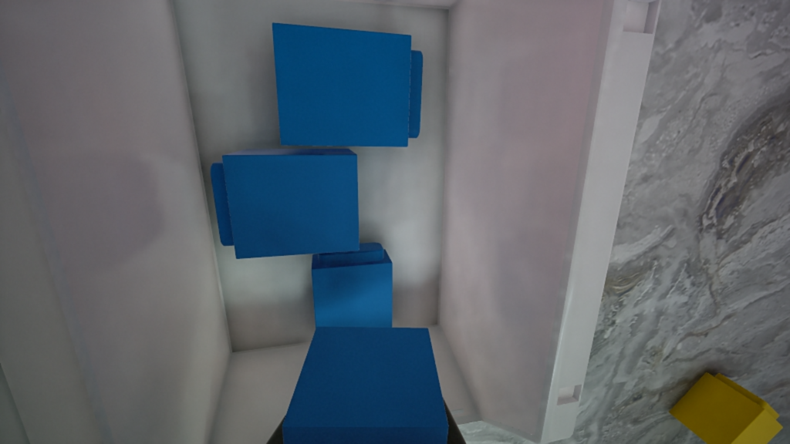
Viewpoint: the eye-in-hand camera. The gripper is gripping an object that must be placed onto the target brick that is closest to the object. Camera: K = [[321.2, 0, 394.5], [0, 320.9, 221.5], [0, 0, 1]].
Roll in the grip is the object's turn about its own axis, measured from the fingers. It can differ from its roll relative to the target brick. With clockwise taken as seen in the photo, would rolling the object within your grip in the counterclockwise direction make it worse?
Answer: No
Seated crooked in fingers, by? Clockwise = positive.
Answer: +1.5°
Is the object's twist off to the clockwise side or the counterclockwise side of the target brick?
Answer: clockwise
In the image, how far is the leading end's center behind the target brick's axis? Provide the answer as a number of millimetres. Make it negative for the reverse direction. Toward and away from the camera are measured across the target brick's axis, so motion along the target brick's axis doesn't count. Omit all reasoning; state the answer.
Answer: +2.8
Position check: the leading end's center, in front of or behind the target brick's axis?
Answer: Behind
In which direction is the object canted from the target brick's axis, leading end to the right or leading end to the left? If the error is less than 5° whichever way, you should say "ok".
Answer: Right
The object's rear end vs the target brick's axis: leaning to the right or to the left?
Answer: Left
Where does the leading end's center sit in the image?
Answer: (371, 381)
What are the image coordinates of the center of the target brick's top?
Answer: (354, 309)
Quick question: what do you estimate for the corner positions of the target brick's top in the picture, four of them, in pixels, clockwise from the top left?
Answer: (310, 268), (393, 262), (392, 344), (316, 354)
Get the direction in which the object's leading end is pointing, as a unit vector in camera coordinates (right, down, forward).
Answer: [-0.03, -0.29, 0.96]
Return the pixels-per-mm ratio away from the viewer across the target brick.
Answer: 2.1
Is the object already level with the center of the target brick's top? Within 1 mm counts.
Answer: No
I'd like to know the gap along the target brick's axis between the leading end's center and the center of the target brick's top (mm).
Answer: 37.7 mm
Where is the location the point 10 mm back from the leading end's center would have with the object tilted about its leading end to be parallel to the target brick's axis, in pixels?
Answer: (377, 408)
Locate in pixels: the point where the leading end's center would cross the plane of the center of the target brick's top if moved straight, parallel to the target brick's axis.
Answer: (358, 314)
